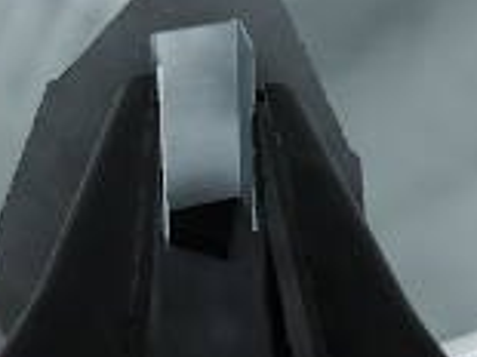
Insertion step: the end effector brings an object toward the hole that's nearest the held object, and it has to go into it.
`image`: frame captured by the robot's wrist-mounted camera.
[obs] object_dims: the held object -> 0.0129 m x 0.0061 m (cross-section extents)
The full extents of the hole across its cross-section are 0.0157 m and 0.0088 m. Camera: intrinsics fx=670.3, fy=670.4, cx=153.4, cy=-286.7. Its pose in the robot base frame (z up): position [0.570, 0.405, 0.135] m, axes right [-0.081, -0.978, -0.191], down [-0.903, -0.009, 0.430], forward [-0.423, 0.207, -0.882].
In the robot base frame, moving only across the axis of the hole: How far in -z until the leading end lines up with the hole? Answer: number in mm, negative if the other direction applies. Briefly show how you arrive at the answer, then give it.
Move right ≈ -3.0 mm, along [-0.16, -0.99, 0.06]
Move away from the camera ≈ 2.1 mm, along [-0.01, -0.06, -1.00]
z: -3.0 × 0.06 + 2.1 × -1.0 = -2.3 mm
Final answer: 2.3
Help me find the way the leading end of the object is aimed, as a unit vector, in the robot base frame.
[-0.97, -0.01, 0.22]
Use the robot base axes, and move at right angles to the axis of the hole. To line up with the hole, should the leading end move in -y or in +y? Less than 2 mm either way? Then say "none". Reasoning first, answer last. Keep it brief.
Move right ≈ -3.0 mm, along [-0.16, -0.99, 0.06]
Move away from the camera ≈ 2.1 mm, along [-0.01, -0.06, -1.00]
y: -3.0 × -0.99 + 2.1 × -0.06 = 2.8 mm
Final answer: +y
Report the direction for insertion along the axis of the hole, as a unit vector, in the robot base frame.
[-0.99, 0.16, 0.00]
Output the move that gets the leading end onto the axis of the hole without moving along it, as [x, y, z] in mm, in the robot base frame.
[0.5, 2.9, -2.3]
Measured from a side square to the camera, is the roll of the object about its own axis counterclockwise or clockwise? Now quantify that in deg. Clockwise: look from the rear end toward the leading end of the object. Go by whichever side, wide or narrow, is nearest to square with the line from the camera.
14° counterclockwise
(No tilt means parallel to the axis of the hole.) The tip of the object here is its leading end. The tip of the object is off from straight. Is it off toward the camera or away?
toward
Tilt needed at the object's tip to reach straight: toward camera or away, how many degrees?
Away, 13°
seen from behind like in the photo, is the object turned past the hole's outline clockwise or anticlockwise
anticlockwise
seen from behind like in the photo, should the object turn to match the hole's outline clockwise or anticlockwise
clockwise
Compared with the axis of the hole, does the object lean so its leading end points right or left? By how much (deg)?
10° right
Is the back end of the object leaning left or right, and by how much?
Left, 10°
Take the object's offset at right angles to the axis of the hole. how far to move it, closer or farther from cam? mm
farther, 2.1 mm
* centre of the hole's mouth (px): [185, 214]
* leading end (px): [206, 220]
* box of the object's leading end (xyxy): [157, 192, 256, 250]
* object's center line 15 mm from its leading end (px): [203, 131]
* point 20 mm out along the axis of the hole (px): [199, 133]
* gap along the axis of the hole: 4.3 mm
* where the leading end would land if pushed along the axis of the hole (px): [203, 236]
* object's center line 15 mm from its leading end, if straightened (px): [218, 158]
